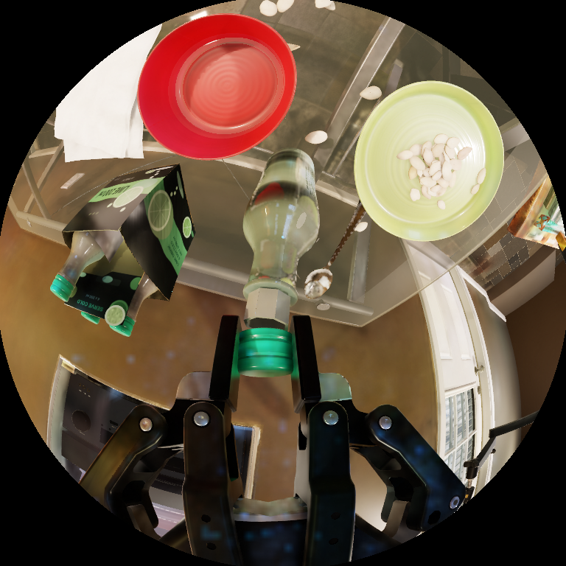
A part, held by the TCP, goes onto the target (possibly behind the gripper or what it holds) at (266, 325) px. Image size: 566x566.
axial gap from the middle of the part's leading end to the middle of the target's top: 4 mm
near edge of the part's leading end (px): (266,327)
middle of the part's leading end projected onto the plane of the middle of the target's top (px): (266,329)
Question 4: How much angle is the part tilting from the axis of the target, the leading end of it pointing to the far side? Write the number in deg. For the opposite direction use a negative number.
1
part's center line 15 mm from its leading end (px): (265,370)
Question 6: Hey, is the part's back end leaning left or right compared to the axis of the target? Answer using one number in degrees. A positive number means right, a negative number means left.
7
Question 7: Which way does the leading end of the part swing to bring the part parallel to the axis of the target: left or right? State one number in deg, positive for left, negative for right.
-7
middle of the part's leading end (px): (265,337)
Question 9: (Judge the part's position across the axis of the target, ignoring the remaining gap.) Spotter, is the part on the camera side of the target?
No
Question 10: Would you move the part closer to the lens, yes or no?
Yes
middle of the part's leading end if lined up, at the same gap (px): (265,333)
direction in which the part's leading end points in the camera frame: [-0.04, -0.82, 0.57]
